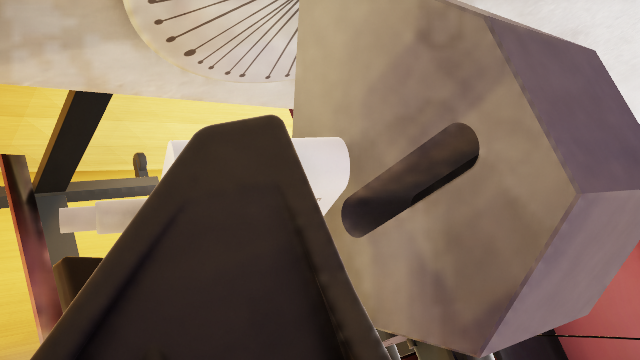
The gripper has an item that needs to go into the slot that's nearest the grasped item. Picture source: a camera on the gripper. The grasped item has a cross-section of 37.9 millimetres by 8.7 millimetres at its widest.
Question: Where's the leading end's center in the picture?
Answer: (311, 204)
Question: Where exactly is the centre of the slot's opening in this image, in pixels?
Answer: (403, 184)
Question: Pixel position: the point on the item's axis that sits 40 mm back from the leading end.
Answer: (67, 219)
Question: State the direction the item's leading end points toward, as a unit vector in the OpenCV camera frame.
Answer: [0.93, -0.04, 0.37]
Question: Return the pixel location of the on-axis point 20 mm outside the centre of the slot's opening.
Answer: (332, 187)
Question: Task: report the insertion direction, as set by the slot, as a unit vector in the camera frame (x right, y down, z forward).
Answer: [0.73, -0.02, 0.69]
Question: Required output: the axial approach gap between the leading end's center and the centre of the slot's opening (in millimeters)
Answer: 23.6 mm
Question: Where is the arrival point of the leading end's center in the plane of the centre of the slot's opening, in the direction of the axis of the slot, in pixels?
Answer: (396, 199)
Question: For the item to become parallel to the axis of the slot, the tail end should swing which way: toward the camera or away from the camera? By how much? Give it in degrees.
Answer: Toward, 22°
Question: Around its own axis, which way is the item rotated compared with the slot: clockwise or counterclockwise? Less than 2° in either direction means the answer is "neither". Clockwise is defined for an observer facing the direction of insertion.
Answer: neither
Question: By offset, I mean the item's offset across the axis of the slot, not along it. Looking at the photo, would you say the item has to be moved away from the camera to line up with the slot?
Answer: No
